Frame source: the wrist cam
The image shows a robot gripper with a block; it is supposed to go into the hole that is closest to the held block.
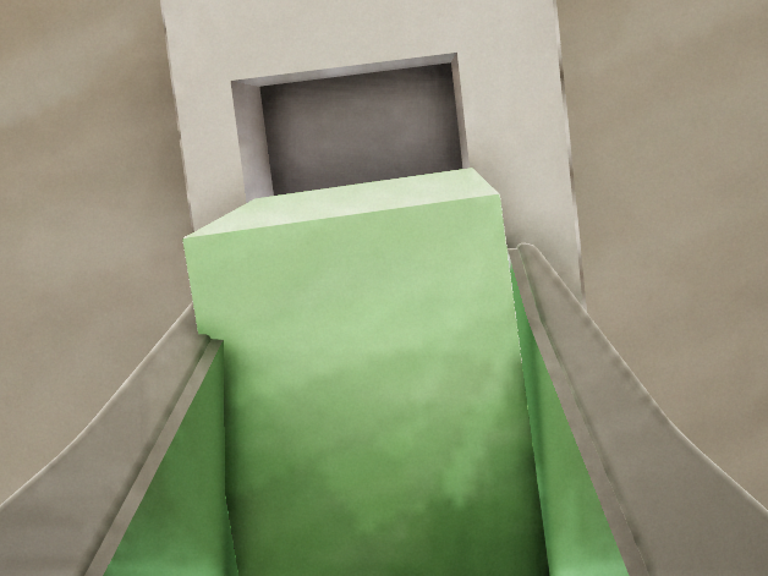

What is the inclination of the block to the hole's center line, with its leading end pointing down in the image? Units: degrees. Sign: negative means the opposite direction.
0
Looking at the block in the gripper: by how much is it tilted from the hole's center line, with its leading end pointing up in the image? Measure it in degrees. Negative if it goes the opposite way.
0
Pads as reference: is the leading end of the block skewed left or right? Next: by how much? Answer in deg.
0°
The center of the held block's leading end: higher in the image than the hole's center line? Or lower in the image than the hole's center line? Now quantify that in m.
lower, 0.0129 m
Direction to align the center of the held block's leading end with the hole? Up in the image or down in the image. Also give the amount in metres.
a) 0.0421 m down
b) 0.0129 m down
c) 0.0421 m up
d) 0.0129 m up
d
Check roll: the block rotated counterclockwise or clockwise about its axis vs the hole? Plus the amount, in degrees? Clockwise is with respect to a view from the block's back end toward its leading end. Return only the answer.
counterclockwise, 1°
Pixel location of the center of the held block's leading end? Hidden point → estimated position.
x=386, y=342
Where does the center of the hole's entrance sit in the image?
x=362, y=231
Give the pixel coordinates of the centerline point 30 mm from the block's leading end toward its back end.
x=376, y=421
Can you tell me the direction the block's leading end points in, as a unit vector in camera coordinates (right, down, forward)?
[0.05, -0.11, 0.99]
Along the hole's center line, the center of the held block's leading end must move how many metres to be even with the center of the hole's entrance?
Hard to tell when looking along the axis: roughly 0.0000 to 0.0070 m. A look from the side would settle it.
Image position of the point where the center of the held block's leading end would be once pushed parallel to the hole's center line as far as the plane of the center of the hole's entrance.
x=387, y=336
